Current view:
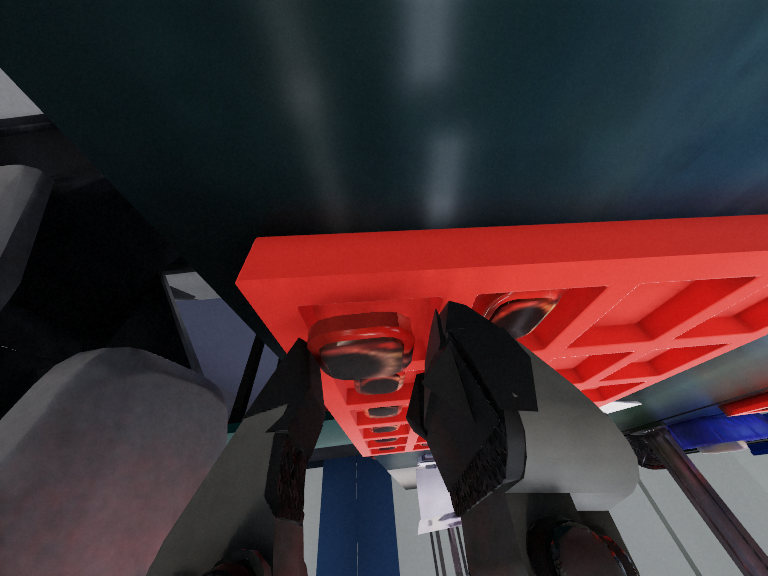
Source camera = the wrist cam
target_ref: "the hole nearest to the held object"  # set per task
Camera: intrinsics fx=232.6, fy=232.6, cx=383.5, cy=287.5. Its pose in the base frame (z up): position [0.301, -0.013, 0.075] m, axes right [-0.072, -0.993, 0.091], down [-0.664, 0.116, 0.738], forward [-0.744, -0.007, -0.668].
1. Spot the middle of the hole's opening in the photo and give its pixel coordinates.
[375, 339]
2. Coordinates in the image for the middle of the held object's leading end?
[363, 337]
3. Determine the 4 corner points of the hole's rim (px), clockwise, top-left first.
[296, 306], [445, 294], [427, 360], [327, 369]
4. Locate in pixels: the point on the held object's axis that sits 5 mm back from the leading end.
[364, 350]
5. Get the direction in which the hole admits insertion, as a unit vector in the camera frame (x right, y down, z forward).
[-0.09, -0.74, 0.67]
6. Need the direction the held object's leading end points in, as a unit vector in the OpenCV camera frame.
[-0.10, -0.79, 0.61]
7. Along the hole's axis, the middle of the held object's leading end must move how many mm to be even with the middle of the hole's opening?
8.6 mm
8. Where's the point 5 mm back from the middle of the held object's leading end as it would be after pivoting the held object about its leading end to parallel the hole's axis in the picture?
[364, 350]
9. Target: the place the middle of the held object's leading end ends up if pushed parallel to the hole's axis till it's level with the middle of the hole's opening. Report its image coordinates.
[363, 317]
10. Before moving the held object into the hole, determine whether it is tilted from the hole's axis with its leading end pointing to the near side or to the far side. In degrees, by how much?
near side, 4°
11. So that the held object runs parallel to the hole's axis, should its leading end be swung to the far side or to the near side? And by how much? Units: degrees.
far side, 4°
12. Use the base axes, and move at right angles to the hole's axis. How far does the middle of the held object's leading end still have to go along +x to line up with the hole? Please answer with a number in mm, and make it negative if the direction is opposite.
-17.2
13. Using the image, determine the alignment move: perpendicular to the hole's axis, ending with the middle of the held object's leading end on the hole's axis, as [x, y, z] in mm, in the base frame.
[-17.2, -3.0, 0.0]
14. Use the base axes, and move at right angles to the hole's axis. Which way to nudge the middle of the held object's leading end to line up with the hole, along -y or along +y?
-y
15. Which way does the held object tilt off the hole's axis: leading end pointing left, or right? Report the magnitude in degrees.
0°
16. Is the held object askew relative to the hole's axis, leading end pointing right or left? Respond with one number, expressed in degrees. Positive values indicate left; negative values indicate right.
0
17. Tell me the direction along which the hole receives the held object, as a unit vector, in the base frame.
[0.00, 0.00, -1.00]
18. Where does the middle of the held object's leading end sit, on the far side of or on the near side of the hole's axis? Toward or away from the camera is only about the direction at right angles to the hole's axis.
near side
